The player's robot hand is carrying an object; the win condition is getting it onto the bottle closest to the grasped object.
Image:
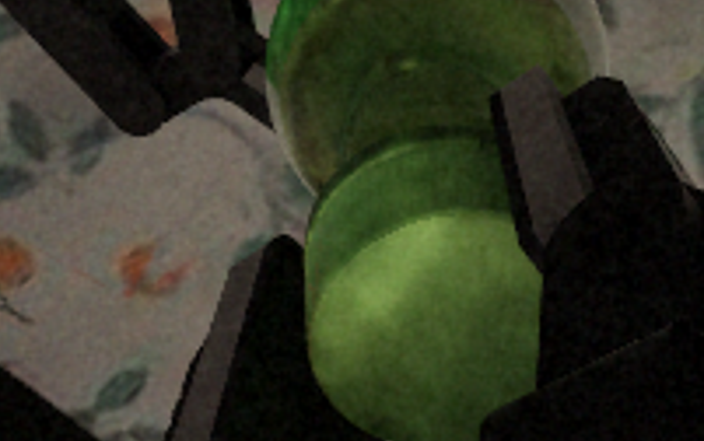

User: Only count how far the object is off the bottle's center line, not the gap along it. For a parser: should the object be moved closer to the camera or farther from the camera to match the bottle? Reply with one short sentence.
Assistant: It should be moved farther from the camera.

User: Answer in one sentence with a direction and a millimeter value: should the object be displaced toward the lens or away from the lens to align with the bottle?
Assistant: It should be displaced 2.6 mm away from the lens.

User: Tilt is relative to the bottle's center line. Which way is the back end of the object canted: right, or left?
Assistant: It's canted right.

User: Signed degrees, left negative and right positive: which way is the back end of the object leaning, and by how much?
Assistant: +7°

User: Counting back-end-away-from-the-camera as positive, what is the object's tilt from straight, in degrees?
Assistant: 10 degrees

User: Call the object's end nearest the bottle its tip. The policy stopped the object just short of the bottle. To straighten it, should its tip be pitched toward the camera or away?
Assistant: Its tip should be pitched away from the camera.
